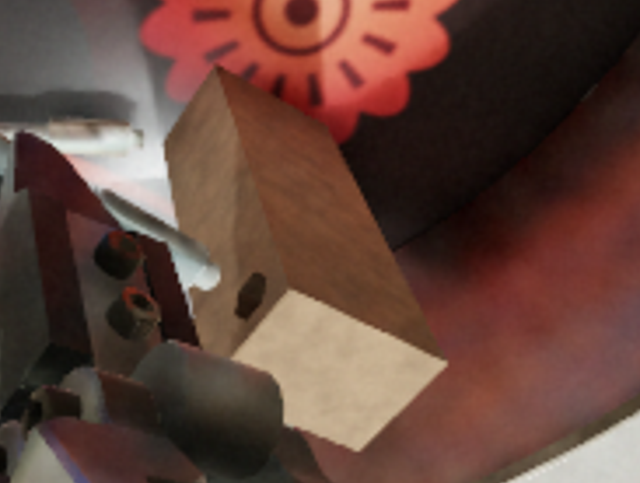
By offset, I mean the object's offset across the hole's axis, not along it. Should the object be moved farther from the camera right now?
Yes

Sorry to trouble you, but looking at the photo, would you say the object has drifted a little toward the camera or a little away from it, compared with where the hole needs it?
toward

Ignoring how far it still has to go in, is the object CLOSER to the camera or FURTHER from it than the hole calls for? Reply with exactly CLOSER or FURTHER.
CLOSER

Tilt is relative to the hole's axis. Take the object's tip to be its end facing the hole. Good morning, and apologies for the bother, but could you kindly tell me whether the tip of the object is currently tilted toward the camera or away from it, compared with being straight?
Toward

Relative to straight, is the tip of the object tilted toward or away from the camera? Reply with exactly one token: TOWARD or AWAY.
TOWARD

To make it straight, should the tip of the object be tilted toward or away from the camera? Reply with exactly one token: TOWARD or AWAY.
AWAY
